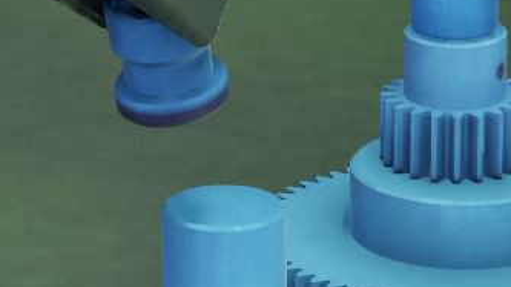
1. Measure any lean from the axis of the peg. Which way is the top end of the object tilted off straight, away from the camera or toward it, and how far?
Toward the camera, 10 degrees

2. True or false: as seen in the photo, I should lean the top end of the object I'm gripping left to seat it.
False

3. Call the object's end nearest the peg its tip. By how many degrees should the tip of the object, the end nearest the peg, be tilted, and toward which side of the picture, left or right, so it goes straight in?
8° to the left

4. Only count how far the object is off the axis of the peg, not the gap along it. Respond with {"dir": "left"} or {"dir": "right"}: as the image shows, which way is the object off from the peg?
{"dir": "left"}

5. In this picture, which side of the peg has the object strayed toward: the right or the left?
It has strayed toward the left.

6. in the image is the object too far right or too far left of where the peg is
too far left

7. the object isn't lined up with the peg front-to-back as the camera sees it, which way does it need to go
back, away from the camera
